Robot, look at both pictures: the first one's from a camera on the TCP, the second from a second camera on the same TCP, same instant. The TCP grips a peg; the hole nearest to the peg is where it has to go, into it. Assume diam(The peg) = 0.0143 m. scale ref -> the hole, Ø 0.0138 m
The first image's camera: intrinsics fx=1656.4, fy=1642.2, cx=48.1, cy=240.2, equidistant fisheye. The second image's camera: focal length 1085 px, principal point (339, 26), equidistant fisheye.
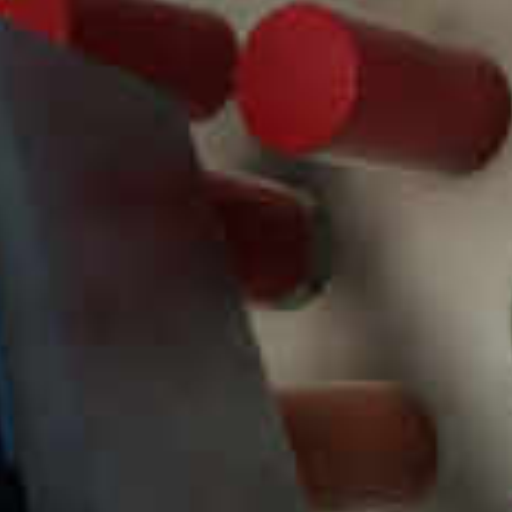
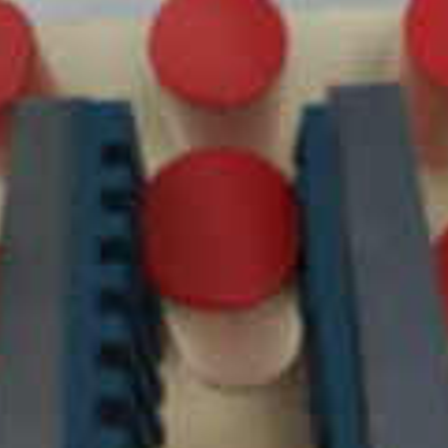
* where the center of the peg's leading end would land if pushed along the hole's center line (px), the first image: (285, 247)
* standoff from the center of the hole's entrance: 0.37 cm
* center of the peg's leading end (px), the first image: (265, 246)
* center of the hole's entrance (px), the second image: (238, 334)
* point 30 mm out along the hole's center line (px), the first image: (102, 234)
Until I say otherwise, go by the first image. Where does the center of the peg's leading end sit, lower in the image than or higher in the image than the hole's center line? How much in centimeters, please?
higher, 0.01 cm
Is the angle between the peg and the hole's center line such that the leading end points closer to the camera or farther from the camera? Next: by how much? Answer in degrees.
closer, 3°
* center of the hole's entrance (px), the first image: (283, 248)
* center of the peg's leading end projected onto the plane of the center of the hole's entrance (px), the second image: (240, 334)
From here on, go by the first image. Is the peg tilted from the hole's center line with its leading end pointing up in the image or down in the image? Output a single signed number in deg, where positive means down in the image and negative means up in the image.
4
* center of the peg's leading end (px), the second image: (239, 330)
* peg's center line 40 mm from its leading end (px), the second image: (218, 226)
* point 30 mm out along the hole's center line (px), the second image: (225, 293)
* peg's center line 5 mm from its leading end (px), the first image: (235, 240)
